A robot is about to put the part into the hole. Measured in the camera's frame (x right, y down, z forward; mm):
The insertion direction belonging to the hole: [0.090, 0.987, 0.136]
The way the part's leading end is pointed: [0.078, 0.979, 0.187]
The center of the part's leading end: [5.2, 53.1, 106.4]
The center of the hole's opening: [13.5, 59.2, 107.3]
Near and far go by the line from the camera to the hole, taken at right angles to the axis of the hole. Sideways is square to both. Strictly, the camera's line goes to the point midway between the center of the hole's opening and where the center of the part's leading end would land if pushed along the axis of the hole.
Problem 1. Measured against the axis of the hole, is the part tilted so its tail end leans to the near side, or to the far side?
near side

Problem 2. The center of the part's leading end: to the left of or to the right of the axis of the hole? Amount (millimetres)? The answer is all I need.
left, 7.7 mm

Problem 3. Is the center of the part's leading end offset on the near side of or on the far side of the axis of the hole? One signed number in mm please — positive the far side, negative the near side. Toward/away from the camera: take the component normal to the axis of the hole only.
-0.3

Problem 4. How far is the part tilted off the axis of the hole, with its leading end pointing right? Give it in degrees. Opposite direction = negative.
-0.8
